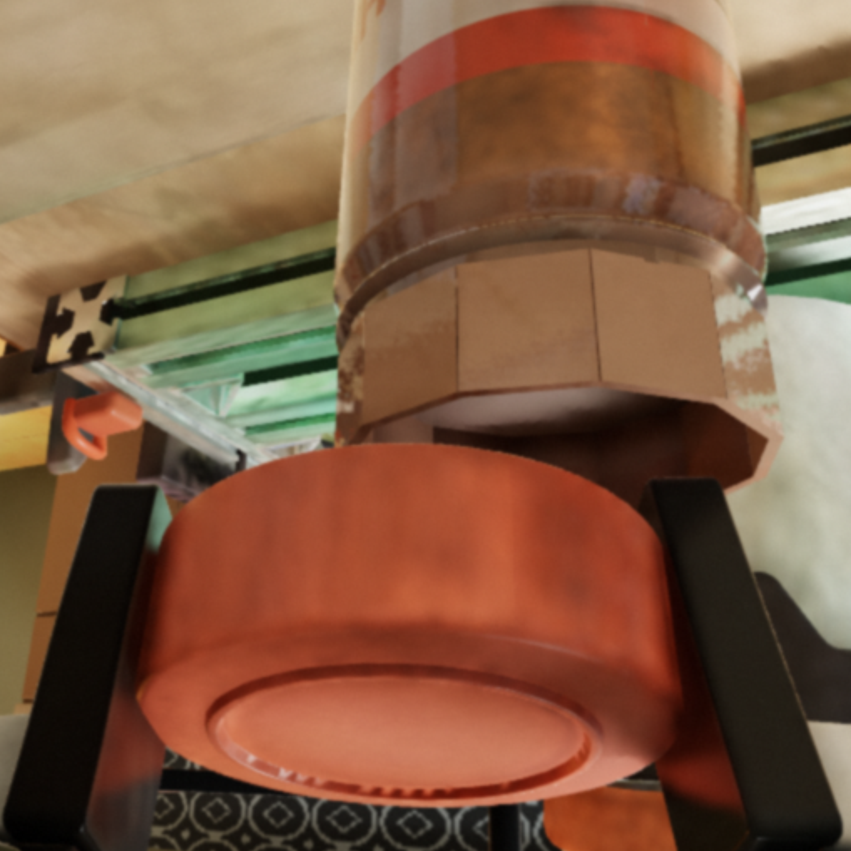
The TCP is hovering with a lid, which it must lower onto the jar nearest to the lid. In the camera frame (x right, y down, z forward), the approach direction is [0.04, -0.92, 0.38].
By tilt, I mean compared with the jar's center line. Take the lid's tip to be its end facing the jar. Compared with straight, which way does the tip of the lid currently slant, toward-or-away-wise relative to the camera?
Away from the camera

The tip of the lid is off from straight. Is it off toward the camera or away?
away

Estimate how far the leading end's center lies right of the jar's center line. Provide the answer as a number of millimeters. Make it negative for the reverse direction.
-16.5

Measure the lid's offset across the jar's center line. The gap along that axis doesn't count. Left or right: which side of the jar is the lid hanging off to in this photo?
left

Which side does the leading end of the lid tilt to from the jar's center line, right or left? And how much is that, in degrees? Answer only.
1° left

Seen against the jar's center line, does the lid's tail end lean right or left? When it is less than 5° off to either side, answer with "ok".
ok
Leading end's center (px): [405, 586]
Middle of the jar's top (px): [546, 470]
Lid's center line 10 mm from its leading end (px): [404, 670]
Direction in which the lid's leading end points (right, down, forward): [0.06, -0.79, 0.61]
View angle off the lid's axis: 63°
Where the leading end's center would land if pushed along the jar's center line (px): [406, 471]
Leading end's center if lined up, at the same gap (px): [552, 588]
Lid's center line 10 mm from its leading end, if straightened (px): [404, 676]
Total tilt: 15°
